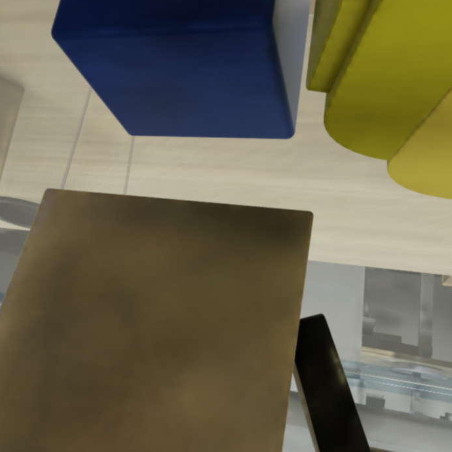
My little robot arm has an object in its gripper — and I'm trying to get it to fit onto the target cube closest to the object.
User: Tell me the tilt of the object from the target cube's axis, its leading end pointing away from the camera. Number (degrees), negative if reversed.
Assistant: 6
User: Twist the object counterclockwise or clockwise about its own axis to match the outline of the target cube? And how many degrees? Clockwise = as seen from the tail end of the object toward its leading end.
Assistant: Counterclockwise, 9°
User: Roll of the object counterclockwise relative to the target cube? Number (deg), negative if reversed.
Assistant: -9
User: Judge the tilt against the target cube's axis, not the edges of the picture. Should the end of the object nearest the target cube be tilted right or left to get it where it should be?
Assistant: left
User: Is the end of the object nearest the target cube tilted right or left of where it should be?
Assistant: right
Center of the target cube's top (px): (182, 94)
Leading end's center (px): (185, 251)
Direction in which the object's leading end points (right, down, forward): [0.20, -0.89, 0.42]
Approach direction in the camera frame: [0.18, -0.93, 0.31]
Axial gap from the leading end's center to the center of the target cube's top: 40 mm
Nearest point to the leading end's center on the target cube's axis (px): (153, 246)
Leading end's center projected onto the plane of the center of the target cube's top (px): (211, 98)
